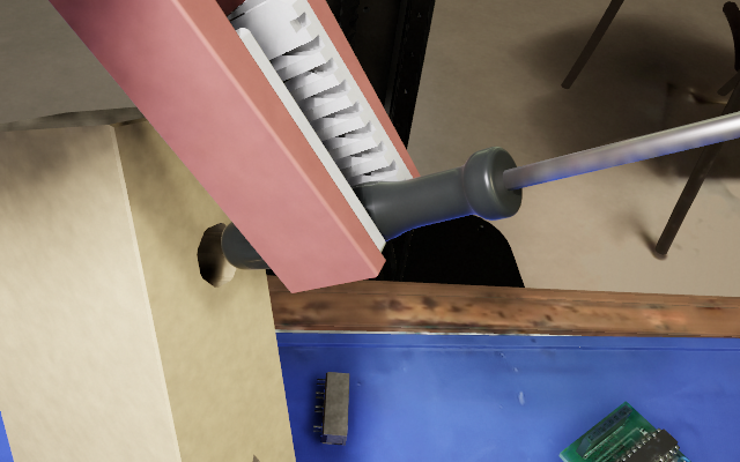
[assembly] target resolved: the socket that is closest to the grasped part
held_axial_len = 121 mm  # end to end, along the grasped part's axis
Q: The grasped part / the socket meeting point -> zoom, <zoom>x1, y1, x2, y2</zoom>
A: <zoom>140, 180, 280, 320</zoom>
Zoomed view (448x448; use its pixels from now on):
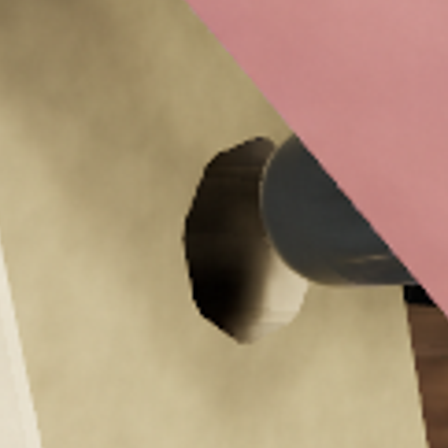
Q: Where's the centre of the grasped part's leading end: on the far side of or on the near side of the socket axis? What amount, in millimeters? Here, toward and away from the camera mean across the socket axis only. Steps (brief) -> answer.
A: Leading end at (305,211), socket at (253,240)
Gap along the axis ≈ 5.4 mm
Pushed straight in, it lands at (236,209)
Its miss has a component of 19.2 px to the near side
Scale that way ≈ 10.73 px/mm
Offset = 19.2 / 10.73 = 1.8 mm
Final answer: near side, 1.8 mm
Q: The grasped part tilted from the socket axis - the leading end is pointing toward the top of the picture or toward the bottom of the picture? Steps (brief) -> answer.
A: Leading end at (305,211)
10 mm back along its center line: (422,183)
If it were straight, that would be at (439,217)
The difference has a component of 32.8 px toward the top of the picture
At about 17.13 px/mm, that's 32.8 / 17.13 = 1.9 mm
Its tail end leans asin(1.9 / 10) = 11° that way, so its leading end points toward the bottom of the picture
Final answer: down
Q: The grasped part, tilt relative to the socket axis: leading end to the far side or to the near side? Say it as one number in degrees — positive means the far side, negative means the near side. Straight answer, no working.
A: 8
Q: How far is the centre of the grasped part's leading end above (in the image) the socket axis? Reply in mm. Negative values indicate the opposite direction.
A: 1.9
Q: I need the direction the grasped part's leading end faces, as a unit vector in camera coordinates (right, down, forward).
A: [-0.79, 0.18, 0.59]
